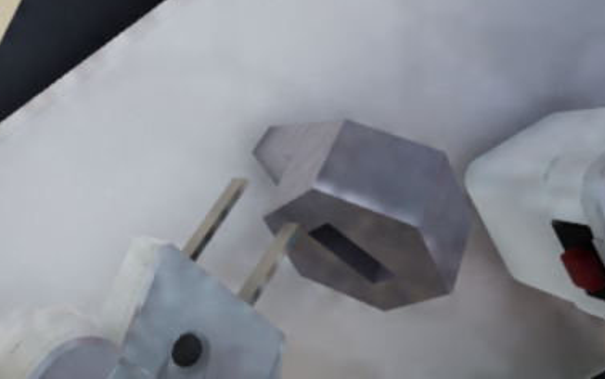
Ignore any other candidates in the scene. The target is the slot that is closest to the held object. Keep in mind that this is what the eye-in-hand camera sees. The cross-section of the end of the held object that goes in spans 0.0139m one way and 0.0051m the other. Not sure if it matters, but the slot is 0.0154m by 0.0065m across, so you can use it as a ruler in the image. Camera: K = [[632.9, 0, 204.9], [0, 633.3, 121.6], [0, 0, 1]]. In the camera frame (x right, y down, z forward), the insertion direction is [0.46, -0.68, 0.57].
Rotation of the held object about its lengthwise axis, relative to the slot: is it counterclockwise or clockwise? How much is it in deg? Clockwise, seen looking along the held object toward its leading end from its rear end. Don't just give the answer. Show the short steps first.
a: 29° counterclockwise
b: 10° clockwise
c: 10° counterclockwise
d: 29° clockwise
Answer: Across its leading end, its midline runs from (239, 176) to (296, 226)
Matched to the slot, that would run from (236, 177) to (300, 226)
So it's rolled about 10° clockwise
Final answer: b
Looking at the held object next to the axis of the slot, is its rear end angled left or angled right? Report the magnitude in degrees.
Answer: 7° left
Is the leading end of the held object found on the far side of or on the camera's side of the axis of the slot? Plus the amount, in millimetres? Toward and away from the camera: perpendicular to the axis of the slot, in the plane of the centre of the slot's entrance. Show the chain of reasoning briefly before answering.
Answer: Leading end at (268, 202), slot at (351, 254)
Gap along the axis ≈ 1.5 mm
Pushed straight in, it lands at (272, 195)
Its miss has a component of 17.8 px towards the camera
Scale that way ≈ 3.08 px/mm
Offset = 17.8 / 3.08 = 5.8 mm
Final answer: 5.8 mm to the camera's side
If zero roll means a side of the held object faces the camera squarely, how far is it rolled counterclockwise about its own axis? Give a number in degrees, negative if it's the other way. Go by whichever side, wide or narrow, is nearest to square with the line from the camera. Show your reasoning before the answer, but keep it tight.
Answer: Across its leading end, its midline runs from (239, 176) to (296, 226)
Square to the camera, that would run from (234, 178) to (303, 225)
So it's rolled about 24° clockwise
Final answer: -24
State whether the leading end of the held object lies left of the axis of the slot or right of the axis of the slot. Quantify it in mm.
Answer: 16.2 mm left
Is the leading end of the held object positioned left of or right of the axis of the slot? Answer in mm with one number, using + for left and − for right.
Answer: 16.2
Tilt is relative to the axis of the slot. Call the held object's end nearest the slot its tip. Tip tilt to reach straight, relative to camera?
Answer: 16° away from the camera.
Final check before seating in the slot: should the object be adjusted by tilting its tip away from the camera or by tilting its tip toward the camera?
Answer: It should be adjusted by tilting its tip 16° away from the camera.
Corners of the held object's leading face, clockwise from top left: (232, 176), (245, 176), (304, 227), (289, 225)
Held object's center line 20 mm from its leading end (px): (201, 302)
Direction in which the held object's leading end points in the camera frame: [0.57, -0.76, 0.30]
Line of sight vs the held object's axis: 75°
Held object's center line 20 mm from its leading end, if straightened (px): (215, 301)
